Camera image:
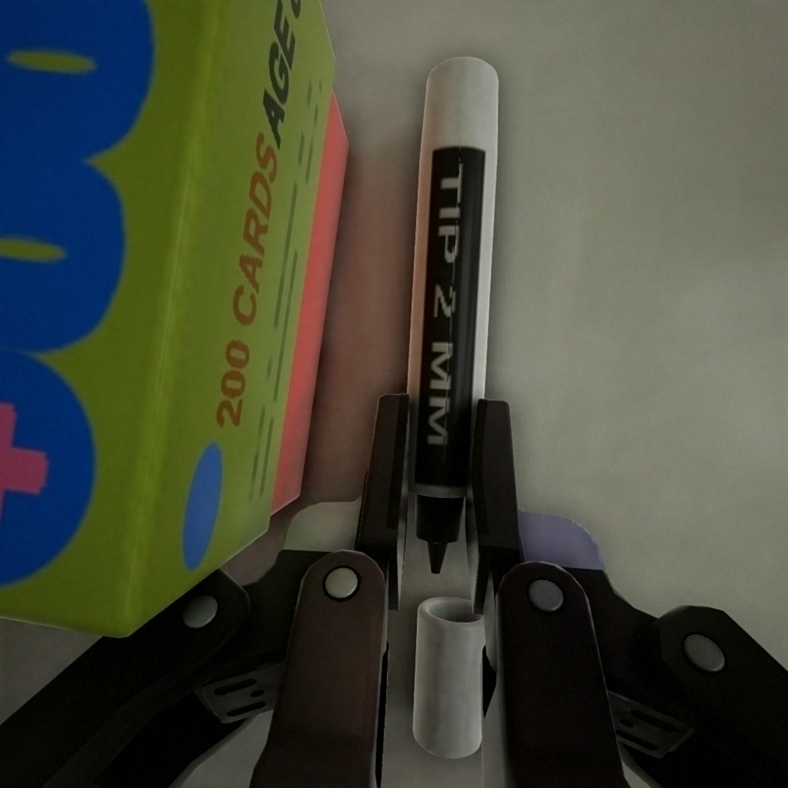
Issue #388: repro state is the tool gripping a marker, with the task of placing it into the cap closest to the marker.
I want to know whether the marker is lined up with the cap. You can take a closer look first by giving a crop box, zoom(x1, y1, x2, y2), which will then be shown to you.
zoom(340, 380, 580, 620)
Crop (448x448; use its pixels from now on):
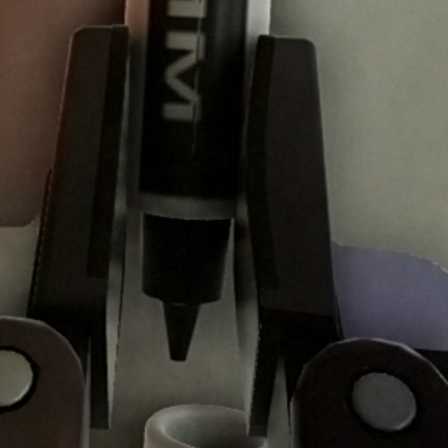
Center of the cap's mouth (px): [214, 428]
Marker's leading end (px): [178, 358]
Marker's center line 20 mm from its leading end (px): [187, 190]
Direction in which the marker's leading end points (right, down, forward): [-0.05, 1.00, 0.00]
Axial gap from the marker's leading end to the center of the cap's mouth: 8.2 mm
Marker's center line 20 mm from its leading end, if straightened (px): [189, 189]
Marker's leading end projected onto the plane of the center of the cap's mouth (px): [173, 428]
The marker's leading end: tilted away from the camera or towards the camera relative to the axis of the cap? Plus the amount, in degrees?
2° away
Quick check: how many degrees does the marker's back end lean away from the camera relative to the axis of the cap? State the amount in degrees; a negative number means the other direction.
-2
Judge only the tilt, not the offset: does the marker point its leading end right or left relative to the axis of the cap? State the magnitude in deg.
1° right
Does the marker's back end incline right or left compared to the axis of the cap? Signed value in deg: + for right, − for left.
-1
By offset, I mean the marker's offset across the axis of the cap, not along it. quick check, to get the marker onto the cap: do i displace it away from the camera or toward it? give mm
away from the camera, 1.7 mm
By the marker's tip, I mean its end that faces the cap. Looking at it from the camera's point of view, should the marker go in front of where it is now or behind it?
behind
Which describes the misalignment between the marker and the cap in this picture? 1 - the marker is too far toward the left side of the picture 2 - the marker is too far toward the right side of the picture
1
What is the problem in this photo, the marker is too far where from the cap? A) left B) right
A
